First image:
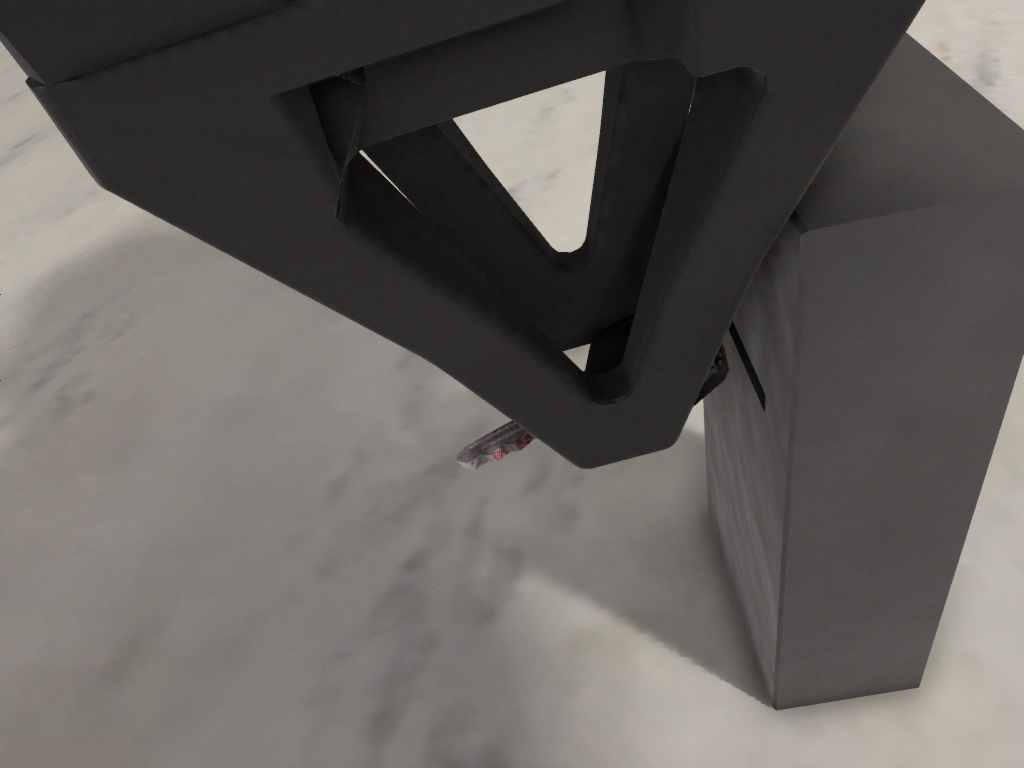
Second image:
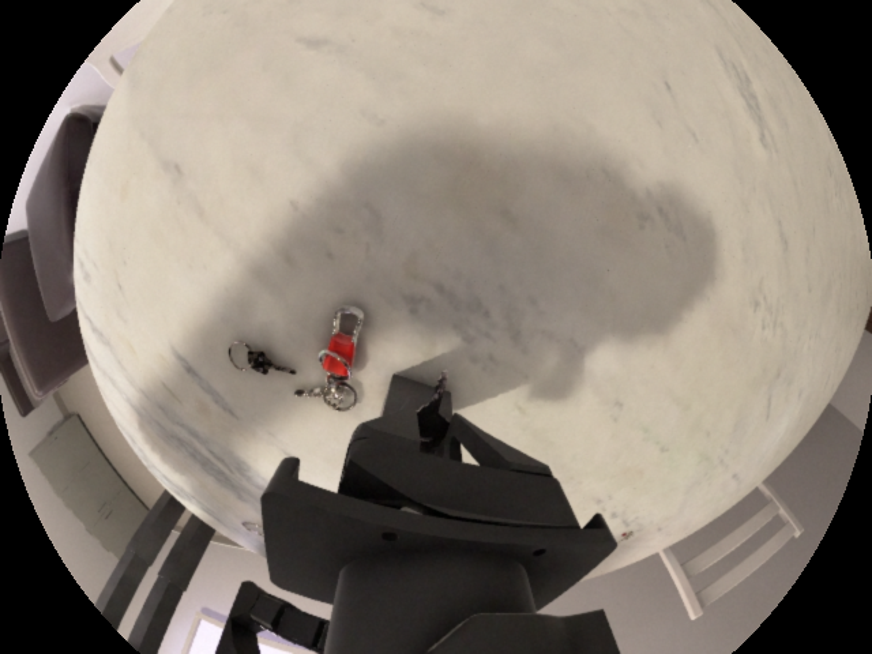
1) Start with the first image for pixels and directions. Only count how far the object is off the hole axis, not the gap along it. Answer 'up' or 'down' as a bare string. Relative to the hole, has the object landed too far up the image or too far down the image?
up
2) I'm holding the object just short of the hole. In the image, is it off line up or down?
up
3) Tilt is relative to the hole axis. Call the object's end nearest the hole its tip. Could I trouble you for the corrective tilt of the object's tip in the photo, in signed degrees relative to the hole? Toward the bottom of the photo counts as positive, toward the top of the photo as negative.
+16°
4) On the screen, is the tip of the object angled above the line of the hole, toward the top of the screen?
Yes
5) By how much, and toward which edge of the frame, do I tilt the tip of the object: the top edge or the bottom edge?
16° toward the bottom edge
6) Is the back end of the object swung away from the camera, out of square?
Yes
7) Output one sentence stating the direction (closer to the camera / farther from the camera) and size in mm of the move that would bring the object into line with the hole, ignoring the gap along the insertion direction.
Move it 2 mm closer to the camera.
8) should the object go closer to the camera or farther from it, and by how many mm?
closer to the camera, 2 mm
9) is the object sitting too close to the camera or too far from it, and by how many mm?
too far from the camera, 2 mm
